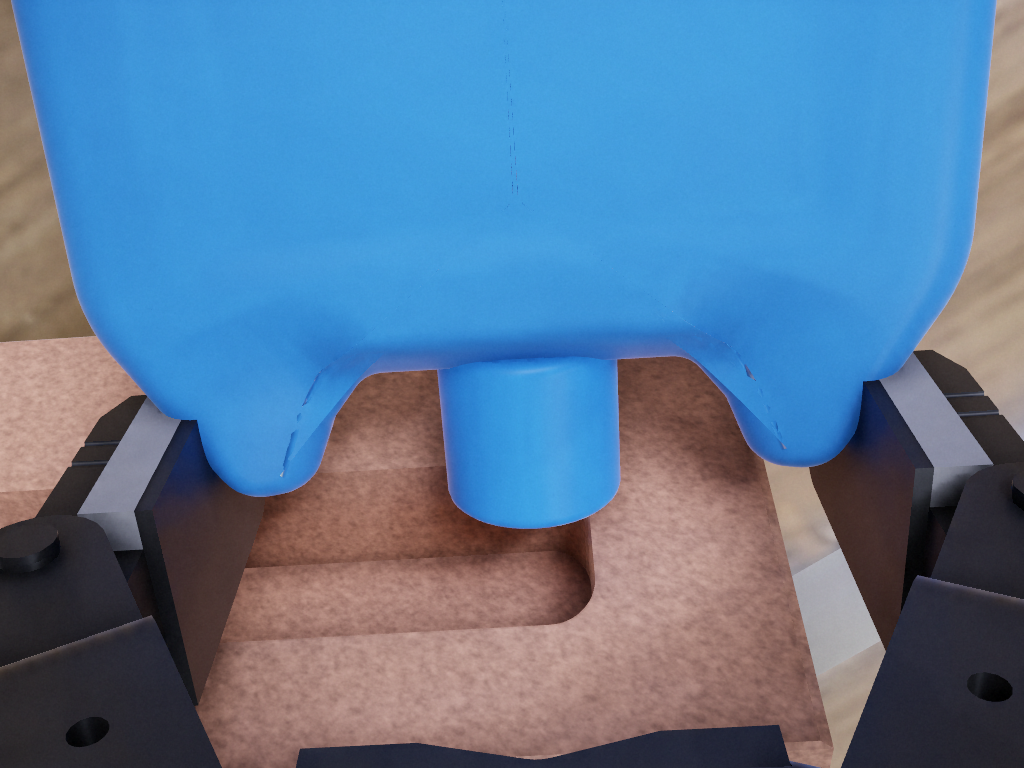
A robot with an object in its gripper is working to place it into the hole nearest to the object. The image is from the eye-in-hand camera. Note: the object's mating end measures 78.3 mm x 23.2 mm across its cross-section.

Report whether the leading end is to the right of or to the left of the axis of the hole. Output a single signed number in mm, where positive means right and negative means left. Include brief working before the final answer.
Leading end at x=534, y=488, hole at x=254, y=553
Gap along the axis ≈ 9.0 mm
Pushed straight in, it lands at x=538, y=540
Its miss has a component of 281.3 px right
Scale that way ≈ 8.49 px/mm
Offset = 281.3 / 8.49 = 33.1 mm
Answer: 33.1
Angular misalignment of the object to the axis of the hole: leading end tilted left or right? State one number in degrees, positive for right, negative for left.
-5
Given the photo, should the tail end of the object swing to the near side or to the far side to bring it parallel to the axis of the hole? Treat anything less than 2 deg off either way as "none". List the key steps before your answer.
If it were straight, the object would be seen about 43° from end-on
It's seen about 62° from end-on
Its tail end leans 62 - 43 = 19° to the far side, so its leading end points to the near side
Answer: near side
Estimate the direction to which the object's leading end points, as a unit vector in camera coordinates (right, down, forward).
[0.06, 0.92, 0.40]
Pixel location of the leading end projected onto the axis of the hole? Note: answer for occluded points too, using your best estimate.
x=237, y=502
